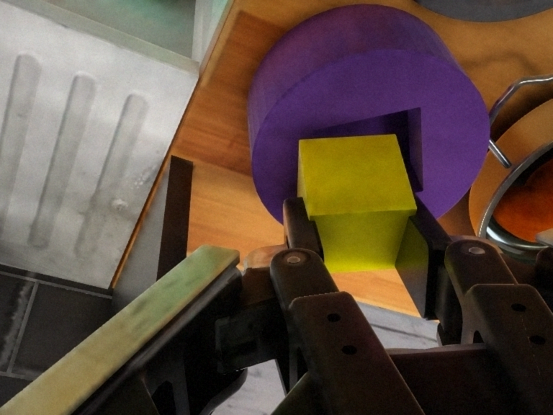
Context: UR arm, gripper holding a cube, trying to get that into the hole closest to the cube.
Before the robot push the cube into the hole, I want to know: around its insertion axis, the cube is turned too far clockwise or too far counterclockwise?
Too far clockwise
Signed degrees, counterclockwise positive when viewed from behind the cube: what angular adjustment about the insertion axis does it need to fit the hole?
+10
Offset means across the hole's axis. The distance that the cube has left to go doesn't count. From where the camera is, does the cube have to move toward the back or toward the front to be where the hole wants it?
back
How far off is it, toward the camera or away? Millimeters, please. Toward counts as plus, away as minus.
+3.2 mm
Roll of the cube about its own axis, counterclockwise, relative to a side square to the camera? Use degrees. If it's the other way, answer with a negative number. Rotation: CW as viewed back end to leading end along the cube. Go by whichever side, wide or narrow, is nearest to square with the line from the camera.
-12
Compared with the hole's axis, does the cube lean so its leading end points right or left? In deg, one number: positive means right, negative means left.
+4
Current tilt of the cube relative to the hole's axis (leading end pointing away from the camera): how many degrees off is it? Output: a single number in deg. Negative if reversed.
-10
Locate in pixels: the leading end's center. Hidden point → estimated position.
(343, 170)
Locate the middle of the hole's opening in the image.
(371, 162)
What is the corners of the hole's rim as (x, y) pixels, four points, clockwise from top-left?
(312, 130), (420, 106), (423, 191), (327, 210)
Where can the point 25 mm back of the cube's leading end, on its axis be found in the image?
(355, 234)
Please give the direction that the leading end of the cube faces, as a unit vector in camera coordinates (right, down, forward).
[-0.07, -0.78, 0.62]
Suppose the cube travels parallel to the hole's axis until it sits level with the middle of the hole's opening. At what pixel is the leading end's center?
(341, 163)
